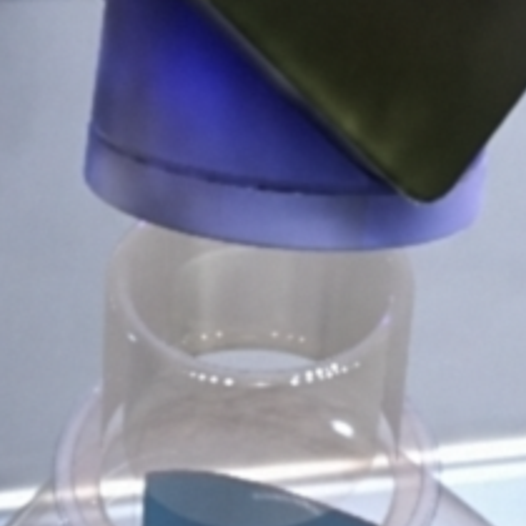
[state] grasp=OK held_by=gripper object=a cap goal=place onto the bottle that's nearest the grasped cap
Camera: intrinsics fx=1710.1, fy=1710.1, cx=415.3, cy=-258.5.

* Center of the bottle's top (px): (261, 276)
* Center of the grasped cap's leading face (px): (283, 188)
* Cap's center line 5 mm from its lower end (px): (290, 124)
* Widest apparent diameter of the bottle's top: 308 px
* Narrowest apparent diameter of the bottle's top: 202 px
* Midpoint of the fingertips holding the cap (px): (371, 30)
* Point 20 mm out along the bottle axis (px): (274, 65)
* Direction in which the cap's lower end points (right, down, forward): [-0.11, 0.99, 0.01]
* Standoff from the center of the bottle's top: 12 mm
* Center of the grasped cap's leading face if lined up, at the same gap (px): (268, 157)
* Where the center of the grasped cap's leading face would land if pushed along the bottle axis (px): (275, 309)
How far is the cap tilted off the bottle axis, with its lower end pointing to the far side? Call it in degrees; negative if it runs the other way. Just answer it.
-20
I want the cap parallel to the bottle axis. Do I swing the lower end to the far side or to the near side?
Far side
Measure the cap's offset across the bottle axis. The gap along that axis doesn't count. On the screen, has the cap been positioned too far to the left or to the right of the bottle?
It has been positioned too far to the right.
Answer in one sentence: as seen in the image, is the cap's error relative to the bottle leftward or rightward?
Its error is rightward.
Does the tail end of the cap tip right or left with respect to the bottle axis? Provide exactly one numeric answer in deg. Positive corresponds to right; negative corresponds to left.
2
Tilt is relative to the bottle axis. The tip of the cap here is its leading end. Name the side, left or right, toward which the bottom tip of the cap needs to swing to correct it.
right
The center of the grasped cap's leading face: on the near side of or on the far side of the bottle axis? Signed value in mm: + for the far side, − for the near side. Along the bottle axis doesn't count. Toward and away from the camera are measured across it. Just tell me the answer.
-4
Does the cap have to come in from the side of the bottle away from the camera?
No
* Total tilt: 20°
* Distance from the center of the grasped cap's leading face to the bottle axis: 4 mm
